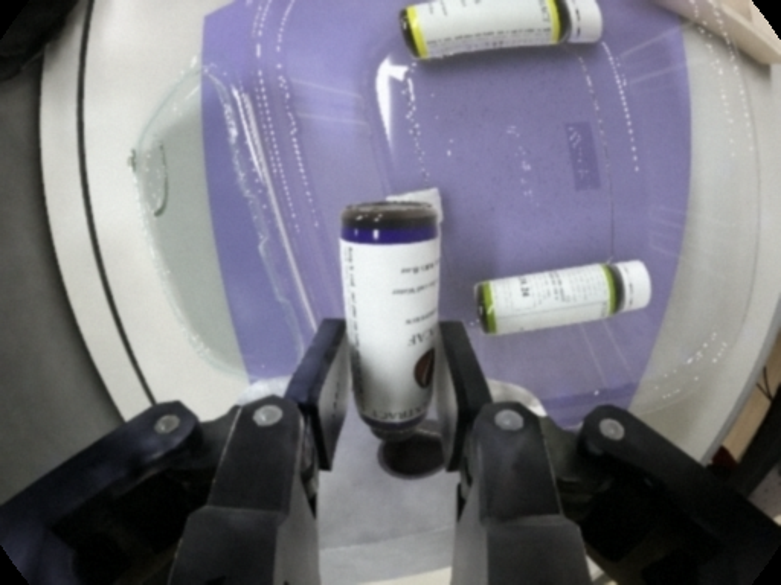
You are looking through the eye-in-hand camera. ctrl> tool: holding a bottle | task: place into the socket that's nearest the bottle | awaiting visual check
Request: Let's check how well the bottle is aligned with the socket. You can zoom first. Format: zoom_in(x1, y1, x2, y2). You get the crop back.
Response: zoom_in(40, 100, 510, 570)
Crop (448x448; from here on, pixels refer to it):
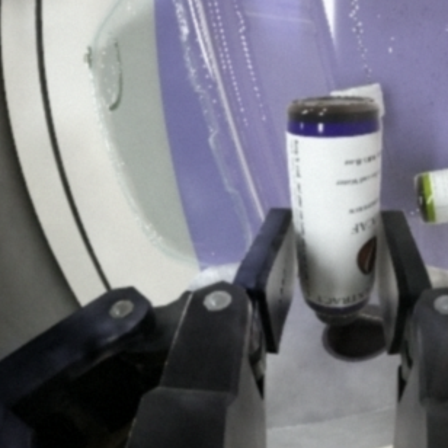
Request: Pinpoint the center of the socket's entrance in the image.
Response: (360, 330)
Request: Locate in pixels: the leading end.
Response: (337, 309)
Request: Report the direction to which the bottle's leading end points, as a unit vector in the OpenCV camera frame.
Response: [0.02, 0.92, 0.39]
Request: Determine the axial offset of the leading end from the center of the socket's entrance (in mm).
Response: 25.3 mm
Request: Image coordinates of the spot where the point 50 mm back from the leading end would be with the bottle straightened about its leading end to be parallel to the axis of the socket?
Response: (291, 176)
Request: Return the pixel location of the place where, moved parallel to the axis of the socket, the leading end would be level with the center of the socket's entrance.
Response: (354, 352)
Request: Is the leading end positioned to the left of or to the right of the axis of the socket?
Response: left
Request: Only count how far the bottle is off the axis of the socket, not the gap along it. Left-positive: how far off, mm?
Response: 5.4 mm
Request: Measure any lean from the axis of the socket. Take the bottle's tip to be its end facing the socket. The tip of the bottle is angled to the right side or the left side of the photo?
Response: It is angled to the left side.
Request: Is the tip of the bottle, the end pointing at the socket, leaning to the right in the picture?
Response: No
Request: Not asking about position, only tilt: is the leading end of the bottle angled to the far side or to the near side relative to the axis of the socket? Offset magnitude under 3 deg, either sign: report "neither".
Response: far side
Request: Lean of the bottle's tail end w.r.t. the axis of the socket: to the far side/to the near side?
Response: near side
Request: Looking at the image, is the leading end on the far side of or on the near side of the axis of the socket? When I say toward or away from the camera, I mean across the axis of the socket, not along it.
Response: near side
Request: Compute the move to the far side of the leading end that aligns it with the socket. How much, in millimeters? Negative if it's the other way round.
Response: 10.7
